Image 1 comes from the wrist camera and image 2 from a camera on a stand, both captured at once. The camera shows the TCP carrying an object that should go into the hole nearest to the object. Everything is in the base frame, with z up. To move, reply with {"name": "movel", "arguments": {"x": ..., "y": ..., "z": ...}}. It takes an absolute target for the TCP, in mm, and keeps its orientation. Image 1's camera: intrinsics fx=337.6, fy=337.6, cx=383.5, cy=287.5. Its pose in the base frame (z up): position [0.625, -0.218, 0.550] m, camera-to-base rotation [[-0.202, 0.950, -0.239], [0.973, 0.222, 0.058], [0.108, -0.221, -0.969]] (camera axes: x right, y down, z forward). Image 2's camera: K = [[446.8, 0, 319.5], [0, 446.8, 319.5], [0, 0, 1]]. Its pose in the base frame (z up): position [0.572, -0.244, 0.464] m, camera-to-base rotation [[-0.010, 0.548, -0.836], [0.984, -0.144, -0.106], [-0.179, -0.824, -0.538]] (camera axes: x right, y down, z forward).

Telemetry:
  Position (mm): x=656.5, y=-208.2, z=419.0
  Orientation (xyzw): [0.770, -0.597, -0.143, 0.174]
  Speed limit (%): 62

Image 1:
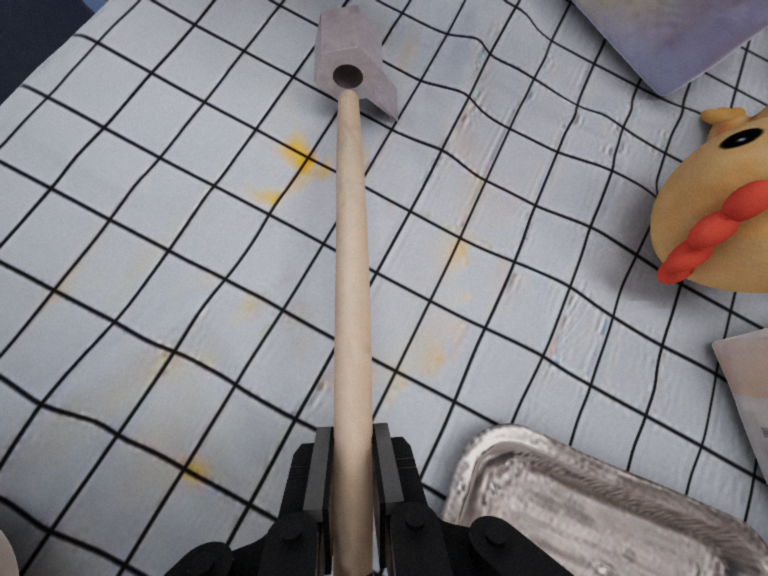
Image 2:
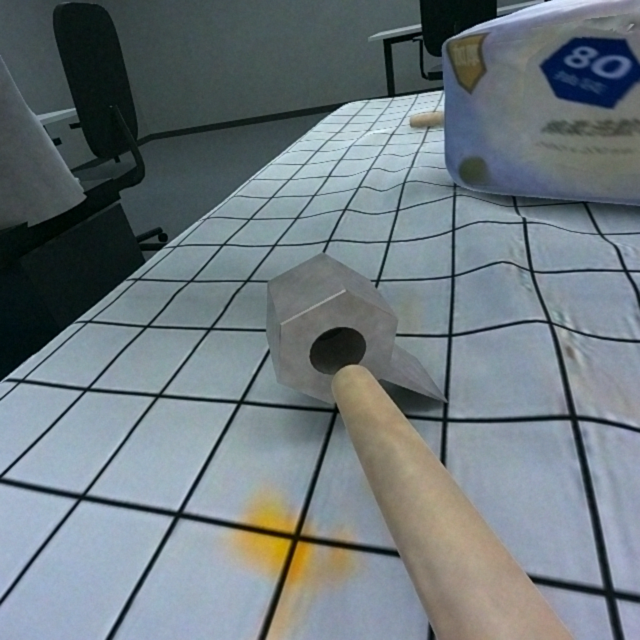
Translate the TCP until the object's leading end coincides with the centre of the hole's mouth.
{"name": "movel", "arguments": {"x": 644.3, "y": -211.3, "z": 420.9}}
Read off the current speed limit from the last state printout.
62%
